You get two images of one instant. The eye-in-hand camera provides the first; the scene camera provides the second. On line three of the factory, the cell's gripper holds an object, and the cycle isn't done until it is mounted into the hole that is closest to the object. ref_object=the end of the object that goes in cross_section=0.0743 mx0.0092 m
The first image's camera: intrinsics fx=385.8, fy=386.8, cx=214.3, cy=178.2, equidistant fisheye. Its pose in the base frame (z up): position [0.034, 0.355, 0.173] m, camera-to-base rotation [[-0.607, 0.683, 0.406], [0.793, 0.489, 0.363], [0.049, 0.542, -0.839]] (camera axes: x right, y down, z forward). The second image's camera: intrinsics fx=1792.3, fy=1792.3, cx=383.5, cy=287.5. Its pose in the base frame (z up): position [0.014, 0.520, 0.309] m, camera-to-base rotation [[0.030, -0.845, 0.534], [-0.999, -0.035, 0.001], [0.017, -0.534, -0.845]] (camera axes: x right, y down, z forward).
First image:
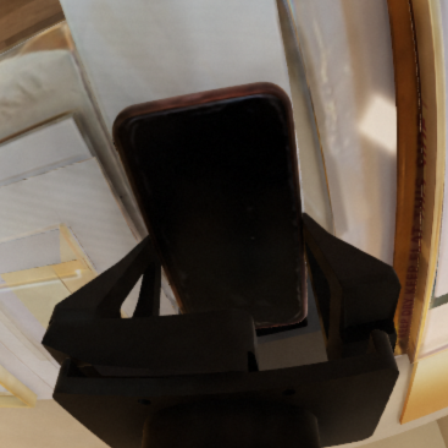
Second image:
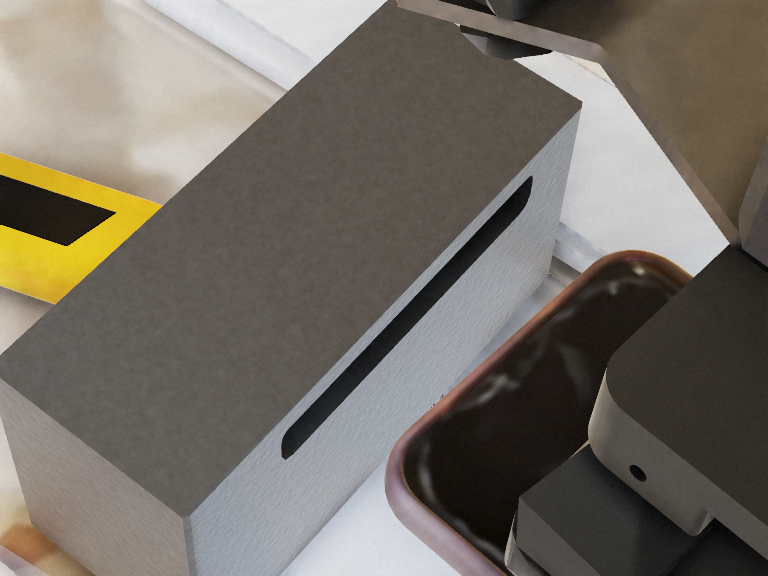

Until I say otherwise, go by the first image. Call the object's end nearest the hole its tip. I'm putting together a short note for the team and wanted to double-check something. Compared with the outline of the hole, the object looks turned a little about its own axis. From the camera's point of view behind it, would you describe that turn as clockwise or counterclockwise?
Clockwise

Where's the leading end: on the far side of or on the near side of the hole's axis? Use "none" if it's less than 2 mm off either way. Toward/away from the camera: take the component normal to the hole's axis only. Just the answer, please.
Near side

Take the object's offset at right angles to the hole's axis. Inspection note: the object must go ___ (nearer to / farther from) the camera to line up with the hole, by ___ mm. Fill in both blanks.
Farther from, 8.8 mm

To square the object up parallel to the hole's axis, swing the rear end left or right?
Left

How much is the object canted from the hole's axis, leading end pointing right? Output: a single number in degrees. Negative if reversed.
-5
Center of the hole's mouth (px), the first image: (251, 331)
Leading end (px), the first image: (248, 325)
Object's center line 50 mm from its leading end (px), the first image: (236, 273)
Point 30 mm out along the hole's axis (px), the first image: (241, 306)
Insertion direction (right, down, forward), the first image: [0.27, 0.80, 0.53]
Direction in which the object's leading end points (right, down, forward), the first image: [0.20, 0.82, 0.54]
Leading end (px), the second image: (498, 352)
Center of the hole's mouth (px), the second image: (412, 313)
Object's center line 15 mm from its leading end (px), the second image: (562, 403)
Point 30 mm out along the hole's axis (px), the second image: (542, 401)
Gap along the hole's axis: 20.1 mm
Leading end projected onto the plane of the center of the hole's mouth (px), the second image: (410, 292)
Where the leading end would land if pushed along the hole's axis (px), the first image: (255, 341)
